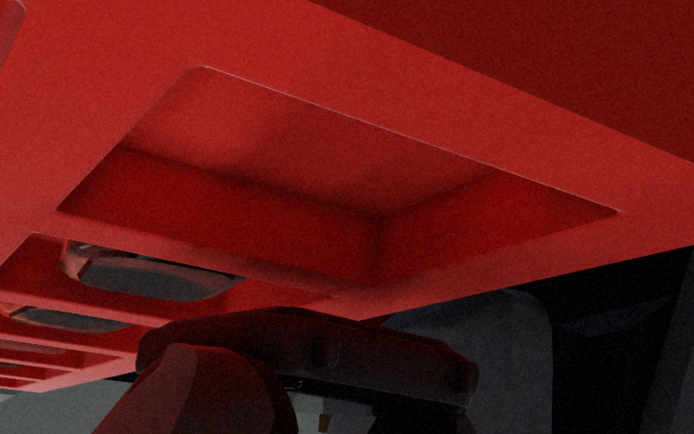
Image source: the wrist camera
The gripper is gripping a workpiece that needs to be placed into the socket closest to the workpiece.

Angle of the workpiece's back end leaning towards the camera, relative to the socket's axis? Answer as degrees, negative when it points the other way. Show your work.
If it were straight, the workpiece would be seen about 80° from end-on
It's seen about 82° from end-on
Its back end leans 82 - 80 = 2° farther from the camera, so its leading end points closer to the camera
Answer: -2
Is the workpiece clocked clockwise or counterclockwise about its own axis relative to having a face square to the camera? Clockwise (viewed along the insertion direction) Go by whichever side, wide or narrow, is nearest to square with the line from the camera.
clockwise
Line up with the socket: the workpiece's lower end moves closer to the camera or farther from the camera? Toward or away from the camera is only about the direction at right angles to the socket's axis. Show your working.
Leading end at (302, 327), socket at (315, 214)
Gap along the axis ≈ 10.2 mm
Pushed straight in, it lands at (308, 259)
Its miss has a component of 45.1 px farther from the camera
Scale that way ≈ 2.05 px/mm
Offset = 45.1 / 2.05 = 22.0 mm
Answer: closer
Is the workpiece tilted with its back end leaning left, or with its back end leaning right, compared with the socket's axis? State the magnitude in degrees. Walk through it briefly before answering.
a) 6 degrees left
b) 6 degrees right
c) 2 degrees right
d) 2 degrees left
Leading end at (302, 327)
10 mm back along its center line: (292, 397)
If it were straight, that would be at (295, 397)
The difference has a component of 2.8 px left
At about 7.13 px/mm, that's 2.8 / 7.13 = 0.4 mm
Its back end leans asin(0.4 / 10) = 2° that way, so its leading end points right
Answer: d
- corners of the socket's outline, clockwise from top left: (38, 210), (197, 65), (637, 218), (373, 286)
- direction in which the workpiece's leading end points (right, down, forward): [0.12, -0.97, 0.23]
